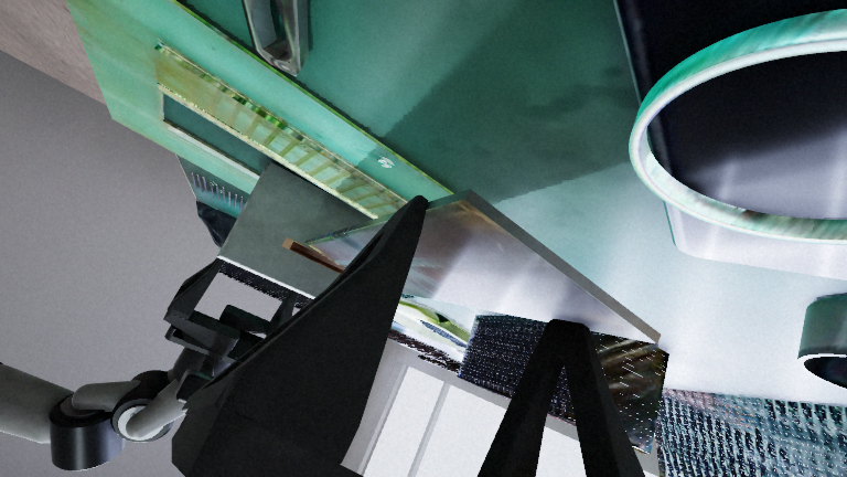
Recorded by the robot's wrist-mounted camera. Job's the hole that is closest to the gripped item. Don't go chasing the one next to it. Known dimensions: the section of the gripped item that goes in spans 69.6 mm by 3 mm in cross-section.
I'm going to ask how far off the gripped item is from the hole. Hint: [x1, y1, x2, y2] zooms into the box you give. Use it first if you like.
[190, 107, 560, 477]
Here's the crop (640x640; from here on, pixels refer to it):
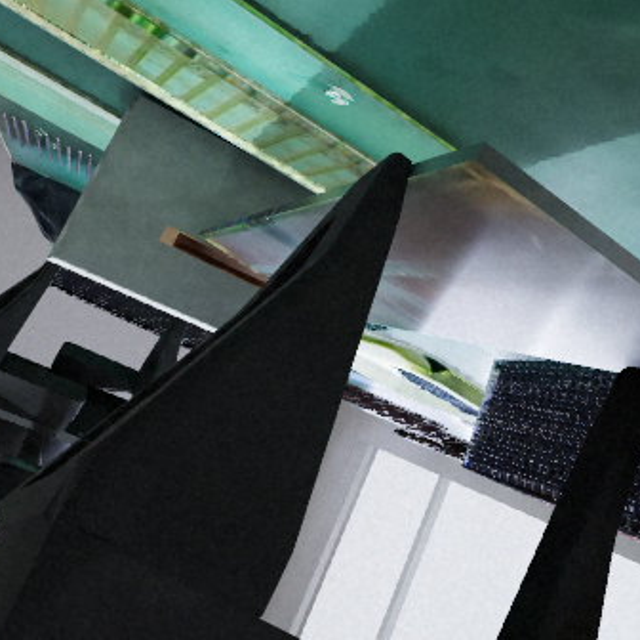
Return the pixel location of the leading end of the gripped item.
[264, 273]
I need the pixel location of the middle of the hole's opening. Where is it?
[247, 273]
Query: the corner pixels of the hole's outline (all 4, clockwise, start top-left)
[179, 232], [316, 298], [311, 311], [172, 245]
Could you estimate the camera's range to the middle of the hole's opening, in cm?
37.2 cm
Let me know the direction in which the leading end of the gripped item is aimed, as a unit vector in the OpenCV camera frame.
[-0.38, 0.05, 0.92]
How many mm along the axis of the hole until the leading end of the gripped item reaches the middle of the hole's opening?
Can't tell exactly from this far: probably 0 to 23 mm. A closer look would help.
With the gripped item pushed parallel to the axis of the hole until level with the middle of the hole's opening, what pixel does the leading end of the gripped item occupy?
[259, 273]
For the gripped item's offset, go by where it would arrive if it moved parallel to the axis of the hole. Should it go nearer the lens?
Yes
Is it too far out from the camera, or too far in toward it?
Too far out from the camera, 5.8 mm.
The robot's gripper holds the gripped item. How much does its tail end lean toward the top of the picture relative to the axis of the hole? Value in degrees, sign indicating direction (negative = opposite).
-1
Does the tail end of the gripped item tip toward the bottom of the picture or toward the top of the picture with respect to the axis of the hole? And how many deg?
down, 1°
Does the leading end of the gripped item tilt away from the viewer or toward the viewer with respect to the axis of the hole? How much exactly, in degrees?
away, 5°
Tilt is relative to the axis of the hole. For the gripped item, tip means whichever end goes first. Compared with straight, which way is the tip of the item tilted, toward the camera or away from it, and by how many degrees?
Away from the camera, 5°
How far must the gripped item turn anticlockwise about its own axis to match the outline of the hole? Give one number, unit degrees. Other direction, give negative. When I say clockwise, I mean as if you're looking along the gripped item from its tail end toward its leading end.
7
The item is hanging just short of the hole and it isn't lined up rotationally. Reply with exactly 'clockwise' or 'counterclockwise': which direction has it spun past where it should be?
clockwise
